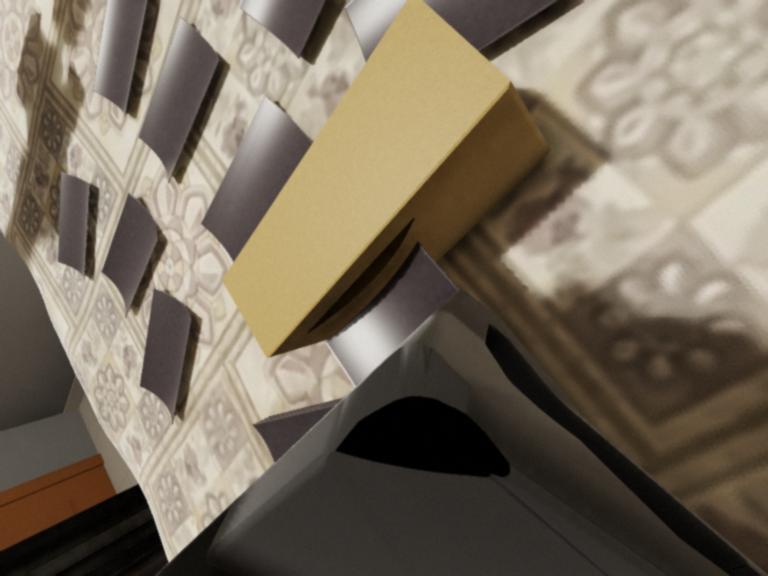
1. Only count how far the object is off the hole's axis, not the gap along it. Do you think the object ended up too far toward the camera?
No

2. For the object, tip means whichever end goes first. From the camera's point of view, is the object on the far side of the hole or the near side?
The far side

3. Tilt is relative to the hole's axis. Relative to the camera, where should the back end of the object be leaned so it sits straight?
Away from the camera

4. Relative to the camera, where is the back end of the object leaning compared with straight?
Toward the camera
